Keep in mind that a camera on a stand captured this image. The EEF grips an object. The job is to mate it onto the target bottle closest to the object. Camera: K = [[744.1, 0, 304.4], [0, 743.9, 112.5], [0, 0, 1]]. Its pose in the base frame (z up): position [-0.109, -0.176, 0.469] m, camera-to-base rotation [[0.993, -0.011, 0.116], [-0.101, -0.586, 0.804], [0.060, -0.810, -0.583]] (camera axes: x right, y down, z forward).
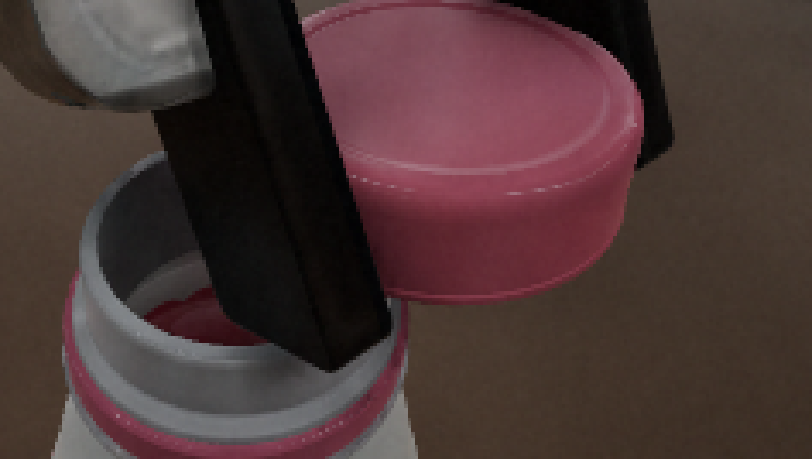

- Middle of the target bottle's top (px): (240, 228)
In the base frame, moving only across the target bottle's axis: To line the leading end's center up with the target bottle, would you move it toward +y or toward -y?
-y
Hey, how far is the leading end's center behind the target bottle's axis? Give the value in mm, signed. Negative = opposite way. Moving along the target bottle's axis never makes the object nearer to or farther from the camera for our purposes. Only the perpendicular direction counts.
+6.6
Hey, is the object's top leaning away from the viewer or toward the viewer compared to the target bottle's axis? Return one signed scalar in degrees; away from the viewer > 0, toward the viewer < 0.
+1.2
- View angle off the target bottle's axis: 45.3°
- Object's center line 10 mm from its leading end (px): (438, 90)
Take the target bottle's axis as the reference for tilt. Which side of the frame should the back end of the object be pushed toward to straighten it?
Right
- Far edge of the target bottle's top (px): (264, 133)
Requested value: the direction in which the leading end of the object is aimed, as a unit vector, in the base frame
[0.07, -0.04, -1.00]
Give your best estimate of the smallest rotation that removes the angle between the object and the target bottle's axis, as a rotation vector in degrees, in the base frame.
[2, 4, 0]
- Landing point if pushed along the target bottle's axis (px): (421, 209)
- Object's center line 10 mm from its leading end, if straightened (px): (445, 92)
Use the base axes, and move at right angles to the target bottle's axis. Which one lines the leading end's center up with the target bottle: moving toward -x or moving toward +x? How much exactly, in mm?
-x, 21.1 mm
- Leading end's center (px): (430, 166)
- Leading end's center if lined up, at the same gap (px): (241, 184)
